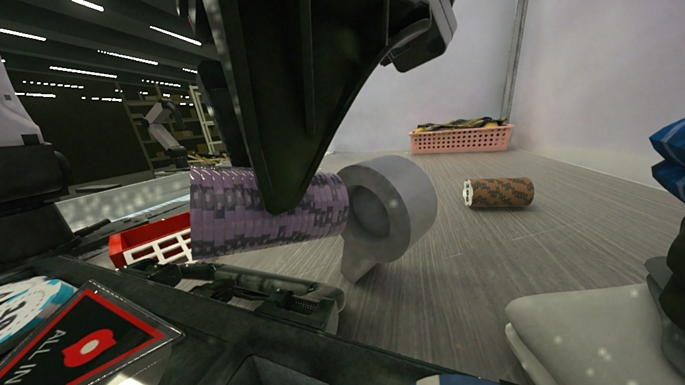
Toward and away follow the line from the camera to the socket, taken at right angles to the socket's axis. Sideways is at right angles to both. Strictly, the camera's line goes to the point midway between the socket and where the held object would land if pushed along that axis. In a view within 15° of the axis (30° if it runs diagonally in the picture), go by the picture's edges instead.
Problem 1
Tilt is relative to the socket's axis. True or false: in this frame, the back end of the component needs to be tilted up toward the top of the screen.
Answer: False
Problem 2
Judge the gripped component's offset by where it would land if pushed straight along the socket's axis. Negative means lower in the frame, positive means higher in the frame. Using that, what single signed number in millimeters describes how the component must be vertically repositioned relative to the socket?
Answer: -15.9 mm
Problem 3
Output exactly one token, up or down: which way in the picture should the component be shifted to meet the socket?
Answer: down
